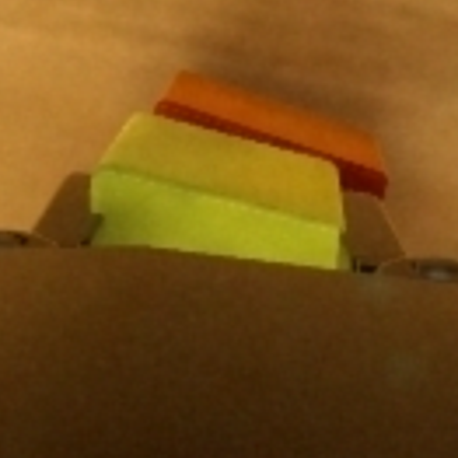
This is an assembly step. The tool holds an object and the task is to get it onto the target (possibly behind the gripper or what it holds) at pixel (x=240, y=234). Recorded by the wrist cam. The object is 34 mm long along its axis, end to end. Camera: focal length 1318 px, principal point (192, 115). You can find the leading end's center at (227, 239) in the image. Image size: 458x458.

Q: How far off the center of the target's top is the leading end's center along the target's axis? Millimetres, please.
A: Hard to tell when looking along the axis: roughly 0 to 15 mm. A look from the side would help.
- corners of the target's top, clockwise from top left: (158, 95), (393, 176), (320, 370), (92, 290)
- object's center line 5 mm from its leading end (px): (225, 249)
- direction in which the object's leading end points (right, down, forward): [0.07, -0.17, 0.98]
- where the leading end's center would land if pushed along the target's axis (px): (228, 236)
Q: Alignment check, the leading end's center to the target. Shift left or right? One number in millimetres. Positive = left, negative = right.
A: -1.7
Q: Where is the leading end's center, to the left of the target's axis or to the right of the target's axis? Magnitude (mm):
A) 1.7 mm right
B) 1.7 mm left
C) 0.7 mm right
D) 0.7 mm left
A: B
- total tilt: 1°
